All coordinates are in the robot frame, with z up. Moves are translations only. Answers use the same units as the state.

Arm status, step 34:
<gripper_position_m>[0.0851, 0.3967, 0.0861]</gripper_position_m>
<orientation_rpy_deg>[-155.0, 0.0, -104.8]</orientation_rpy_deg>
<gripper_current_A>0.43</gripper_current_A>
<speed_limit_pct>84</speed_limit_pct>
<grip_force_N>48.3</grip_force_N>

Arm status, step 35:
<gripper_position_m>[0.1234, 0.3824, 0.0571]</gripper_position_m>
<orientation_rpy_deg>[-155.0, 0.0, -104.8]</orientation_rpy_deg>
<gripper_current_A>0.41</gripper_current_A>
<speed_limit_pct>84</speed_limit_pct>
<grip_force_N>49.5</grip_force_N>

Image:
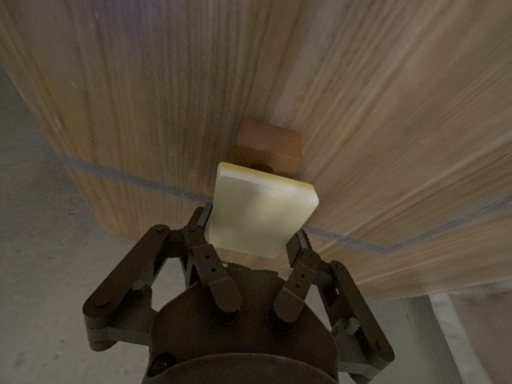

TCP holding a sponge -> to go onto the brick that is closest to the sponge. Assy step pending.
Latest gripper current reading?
0.41 A
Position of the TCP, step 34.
[0.0851, 0.3967, 0.0861]
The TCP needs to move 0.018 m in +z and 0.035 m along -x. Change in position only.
[-0.0350, 0.0000, 0.0180]
